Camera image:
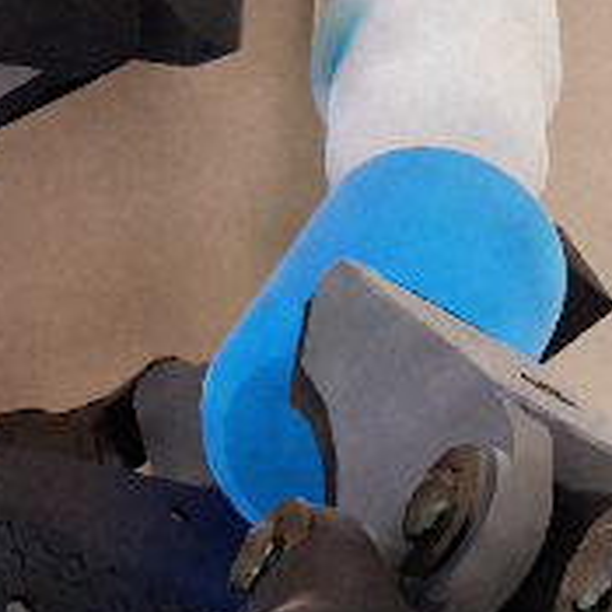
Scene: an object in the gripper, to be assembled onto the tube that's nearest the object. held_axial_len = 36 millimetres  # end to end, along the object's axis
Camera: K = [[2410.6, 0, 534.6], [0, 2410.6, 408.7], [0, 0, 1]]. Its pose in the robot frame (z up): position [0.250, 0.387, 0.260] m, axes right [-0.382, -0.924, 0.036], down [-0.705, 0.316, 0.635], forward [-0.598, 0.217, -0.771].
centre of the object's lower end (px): (438, 266)
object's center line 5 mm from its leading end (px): (425, 289)
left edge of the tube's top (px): (324, 171)
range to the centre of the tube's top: 23.7 cm
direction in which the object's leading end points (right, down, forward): [0.21, -0.47, 0.86]
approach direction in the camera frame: [-0.04, -0.64, 0.77]
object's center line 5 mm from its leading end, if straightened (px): (438, 298)
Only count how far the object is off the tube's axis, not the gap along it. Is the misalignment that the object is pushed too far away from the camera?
Yes
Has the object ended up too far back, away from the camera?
Yes
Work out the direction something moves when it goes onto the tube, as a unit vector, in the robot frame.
[0.00, 0.00, -1.00]
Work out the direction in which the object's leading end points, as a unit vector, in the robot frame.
[-0.26, -0.16, -0.95]
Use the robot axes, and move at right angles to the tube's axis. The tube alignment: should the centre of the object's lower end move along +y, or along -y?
-y
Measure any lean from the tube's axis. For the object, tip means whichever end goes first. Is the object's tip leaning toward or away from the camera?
It's leaning away from the camera.
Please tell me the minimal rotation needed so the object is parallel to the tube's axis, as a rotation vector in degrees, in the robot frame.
[9, -15, 0]
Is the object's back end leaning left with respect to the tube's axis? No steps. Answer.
yes
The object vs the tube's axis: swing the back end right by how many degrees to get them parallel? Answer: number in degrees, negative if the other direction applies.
14
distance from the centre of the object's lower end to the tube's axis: 1.7 mm
